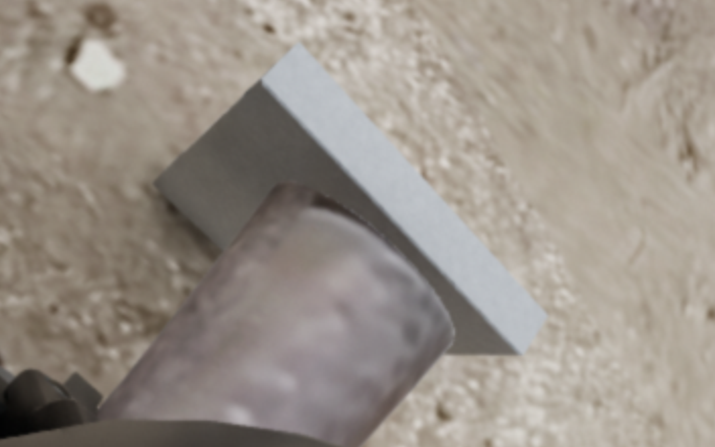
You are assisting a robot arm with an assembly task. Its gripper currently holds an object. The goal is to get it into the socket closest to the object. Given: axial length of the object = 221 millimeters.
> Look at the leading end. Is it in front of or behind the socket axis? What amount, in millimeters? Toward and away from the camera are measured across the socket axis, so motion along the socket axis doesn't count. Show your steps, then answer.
Leading end at (363, 265), socket at (365, 261)
Gap along the axis ≈ 15.4 mm
Pushed straight in, it lands at (399, 220)
Its miss has a component of 53.3 px toward the viewer
Scale that way ≈ 1.58 px/mm
Offset = 53.3 / 1.58 = 33.7 mm
Answer: 33.7 mm in front
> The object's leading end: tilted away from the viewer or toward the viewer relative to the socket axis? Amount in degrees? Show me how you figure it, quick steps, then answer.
If it were straight, the object would be seen about 67° from end-on
It's seen about 68° from end-on
Its tail end leans 68 - 67 = 1° away from the viewer, so its leading end points toward the viewer
Answer: 1° toward
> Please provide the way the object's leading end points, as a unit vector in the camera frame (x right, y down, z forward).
[0.58, -0.72, 0.38]
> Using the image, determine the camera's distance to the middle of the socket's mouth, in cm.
21.2 cm
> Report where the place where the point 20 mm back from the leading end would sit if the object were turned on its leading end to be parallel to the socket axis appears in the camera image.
(313, 328)
